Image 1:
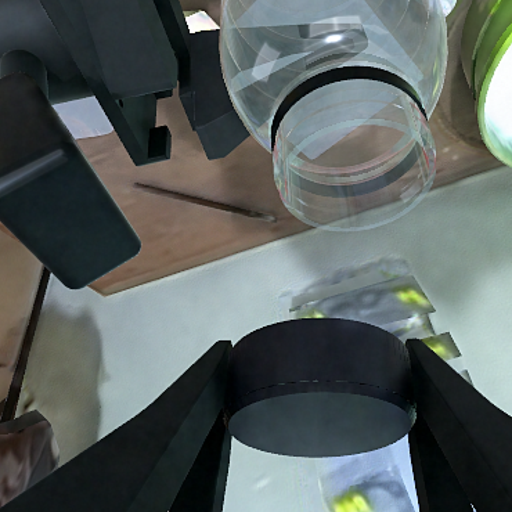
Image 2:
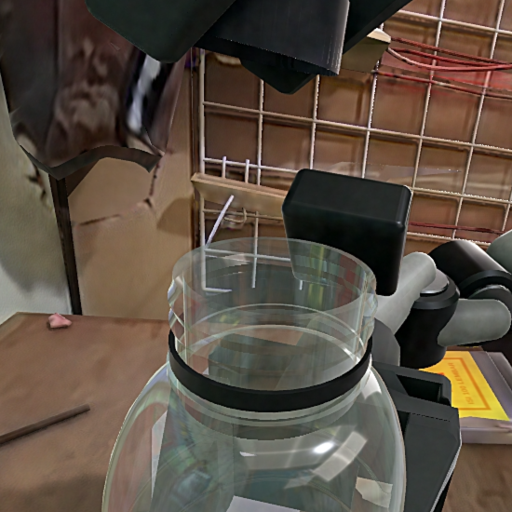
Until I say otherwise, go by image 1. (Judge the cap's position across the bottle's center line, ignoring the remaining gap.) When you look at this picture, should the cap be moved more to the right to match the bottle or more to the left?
right
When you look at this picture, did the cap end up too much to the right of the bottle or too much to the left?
left
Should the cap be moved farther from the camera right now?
No
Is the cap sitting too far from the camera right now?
Yes
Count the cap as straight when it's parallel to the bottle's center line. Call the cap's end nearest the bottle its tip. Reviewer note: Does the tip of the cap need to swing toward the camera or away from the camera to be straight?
The tip needs to swing 2° toward the camera.
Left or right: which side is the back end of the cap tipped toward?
Left
